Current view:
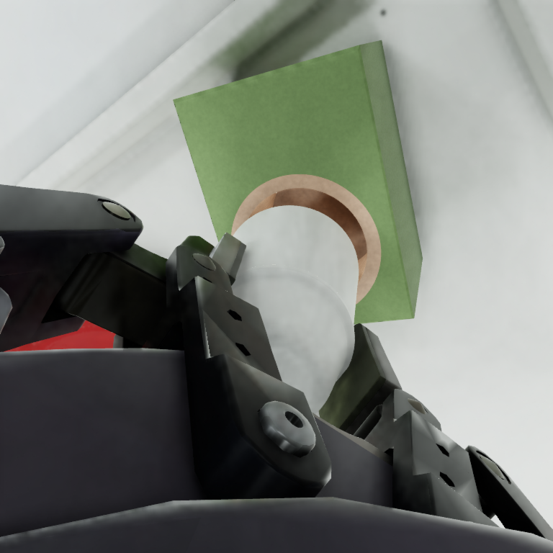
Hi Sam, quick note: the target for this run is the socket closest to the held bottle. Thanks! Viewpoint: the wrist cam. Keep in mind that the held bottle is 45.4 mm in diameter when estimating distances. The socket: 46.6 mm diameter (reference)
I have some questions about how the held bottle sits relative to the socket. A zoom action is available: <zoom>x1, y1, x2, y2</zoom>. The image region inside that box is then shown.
<zoom>170, 120, 470, 420</zoom>
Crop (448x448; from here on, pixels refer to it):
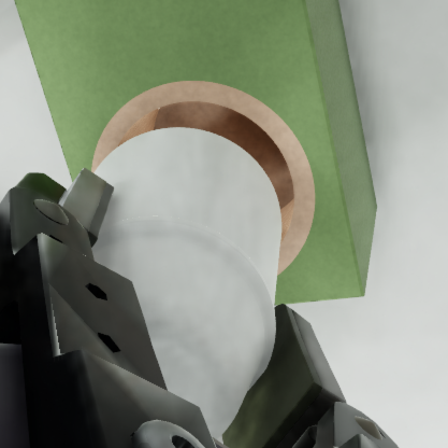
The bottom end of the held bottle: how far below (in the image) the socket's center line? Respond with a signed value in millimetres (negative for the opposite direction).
0.5
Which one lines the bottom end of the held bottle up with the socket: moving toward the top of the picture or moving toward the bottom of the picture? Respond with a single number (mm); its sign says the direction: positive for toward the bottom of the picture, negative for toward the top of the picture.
-0.5
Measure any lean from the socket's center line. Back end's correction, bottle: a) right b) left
b
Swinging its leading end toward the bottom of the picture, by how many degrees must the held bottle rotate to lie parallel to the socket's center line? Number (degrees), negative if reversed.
-3
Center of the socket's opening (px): (198, 194)
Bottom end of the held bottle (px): (180, 224)
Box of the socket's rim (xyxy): [109, 101, 294, 279]
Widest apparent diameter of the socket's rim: 190 px
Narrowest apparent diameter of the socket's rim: 171 px
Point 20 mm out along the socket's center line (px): (176, 227)
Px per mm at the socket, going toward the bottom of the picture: 3.8
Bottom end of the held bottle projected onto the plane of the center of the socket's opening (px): (199, 196)
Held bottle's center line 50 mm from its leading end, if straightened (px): (103, 339)
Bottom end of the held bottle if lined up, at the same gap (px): (179, 222)
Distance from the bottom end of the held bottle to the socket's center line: 0.5 mm
